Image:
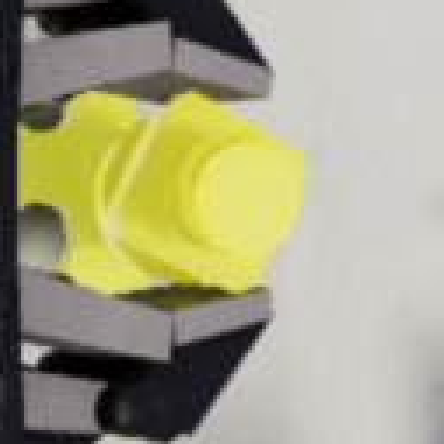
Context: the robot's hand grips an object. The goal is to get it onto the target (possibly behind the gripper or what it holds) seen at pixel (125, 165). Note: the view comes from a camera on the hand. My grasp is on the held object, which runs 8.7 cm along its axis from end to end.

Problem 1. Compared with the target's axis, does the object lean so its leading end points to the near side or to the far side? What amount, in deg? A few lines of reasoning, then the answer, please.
Leading end at [166, 197]
50 mm back along its center line: [200, 194]
If it were straight, that would be at [255, 192]
The difference has a component of 50.7 px to the near side
At about 3.9 px/mm, that's 50.7 / 3.9 = 13.0 mm
Its back end leans asin(13.0 / 50) = 15° that way, so its leading end points to the far side
Final answer: Far side, 15°

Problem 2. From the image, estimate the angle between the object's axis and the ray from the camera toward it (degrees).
9°

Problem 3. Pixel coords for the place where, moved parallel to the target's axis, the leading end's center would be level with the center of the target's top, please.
[126, 199]
